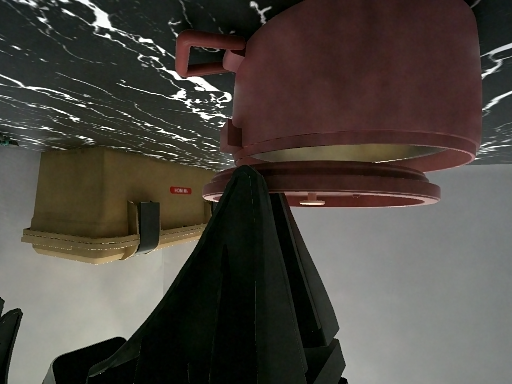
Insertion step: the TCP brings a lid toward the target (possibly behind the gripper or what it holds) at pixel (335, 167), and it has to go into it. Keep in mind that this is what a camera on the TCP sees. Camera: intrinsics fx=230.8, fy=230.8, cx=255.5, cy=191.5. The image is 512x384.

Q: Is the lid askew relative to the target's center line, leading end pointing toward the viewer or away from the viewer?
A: away
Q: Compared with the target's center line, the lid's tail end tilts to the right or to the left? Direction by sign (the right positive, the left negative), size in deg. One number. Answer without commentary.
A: 0.8
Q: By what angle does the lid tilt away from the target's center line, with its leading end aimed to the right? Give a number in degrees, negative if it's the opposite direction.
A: -0.8
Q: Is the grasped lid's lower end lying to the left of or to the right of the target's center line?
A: left
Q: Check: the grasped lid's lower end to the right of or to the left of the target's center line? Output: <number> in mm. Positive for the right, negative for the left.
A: -18.4
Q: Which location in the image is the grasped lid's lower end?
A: (308, 183)
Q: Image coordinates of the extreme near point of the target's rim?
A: (346, 144)
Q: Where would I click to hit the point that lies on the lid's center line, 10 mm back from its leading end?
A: (308, 197)
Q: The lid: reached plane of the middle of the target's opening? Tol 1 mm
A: no
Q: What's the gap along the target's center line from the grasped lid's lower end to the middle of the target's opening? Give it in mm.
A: 11.1 mm
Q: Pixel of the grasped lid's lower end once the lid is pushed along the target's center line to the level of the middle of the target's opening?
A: (308, 167)
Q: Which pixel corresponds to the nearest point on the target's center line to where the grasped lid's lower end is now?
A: (335, 183)
